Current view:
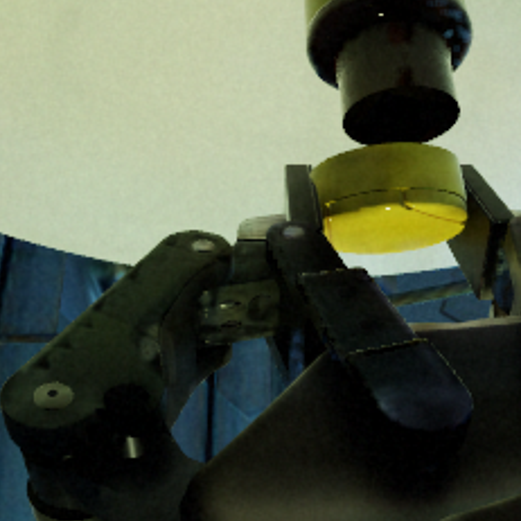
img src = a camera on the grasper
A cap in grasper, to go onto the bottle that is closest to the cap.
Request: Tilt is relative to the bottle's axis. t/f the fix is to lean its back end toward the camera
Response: true

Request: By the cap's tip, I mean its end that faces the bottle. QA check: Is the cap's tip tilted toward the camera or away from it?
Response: The tip is tilted 5° toward the camera.

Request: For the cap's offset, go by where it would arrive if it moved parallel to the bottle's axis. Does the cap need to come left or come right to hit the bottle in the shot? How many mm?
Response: Right, 6.1 mm
